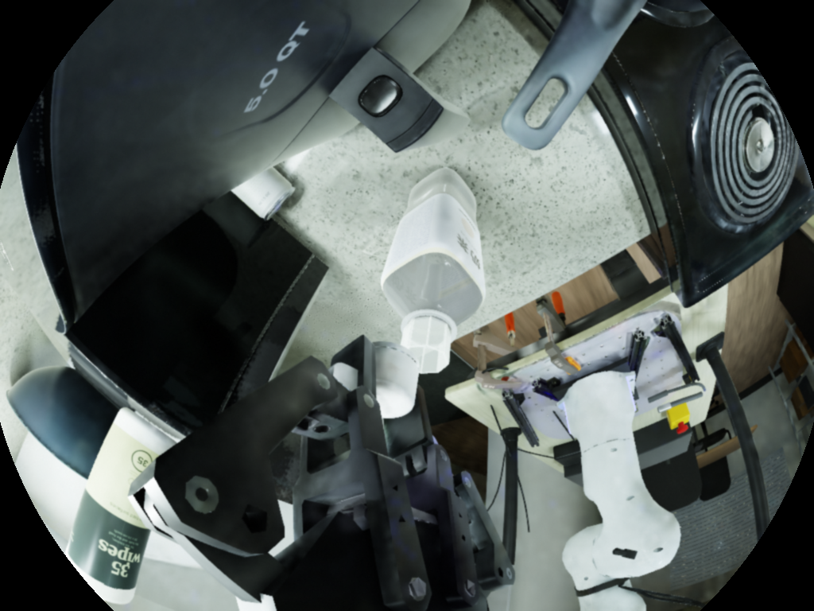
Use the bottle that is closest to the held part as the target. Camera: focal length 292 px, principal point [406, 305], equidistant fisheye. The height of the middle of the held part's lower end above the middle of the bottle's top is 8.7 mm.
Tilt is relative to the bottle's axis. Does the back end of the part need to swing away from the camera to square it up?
Yes
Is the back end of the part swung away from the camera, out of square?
No
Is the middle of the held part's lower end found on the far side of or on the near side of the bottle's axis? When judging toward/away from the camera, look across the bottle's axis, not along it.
near side
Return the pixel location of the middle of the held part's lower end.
[388, 363]
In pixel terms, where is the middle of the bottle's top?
[423, 360]
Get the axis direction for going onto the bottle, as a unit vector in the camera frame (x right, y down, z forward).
[0.15, -0.68, 0.72]
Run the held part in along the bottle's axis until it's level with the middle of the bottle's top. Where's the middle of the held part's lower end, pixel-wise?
[391, 349]
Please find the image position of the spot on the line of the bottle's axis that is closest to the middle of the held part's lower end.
[421, 374]
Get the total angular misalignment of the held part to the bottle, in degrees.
4
